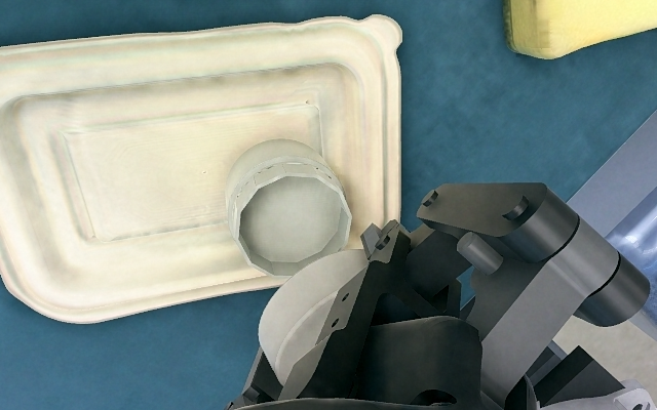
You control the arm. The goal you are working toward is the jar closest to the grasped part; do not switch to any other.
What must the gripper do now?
Tilt the grasped part's back end 11.1 degrees left and 18.4 degrees toward the camera, pivoting on its leading end. Move the grasped part 0.8 mm left and 19.5 mm toward the camera. Then guide it straight on.
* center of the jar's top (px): [294, 228]
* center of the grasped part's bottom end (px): [327, 306]
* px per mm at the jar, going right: 2.5
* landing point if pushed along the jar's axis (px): [311, 266]
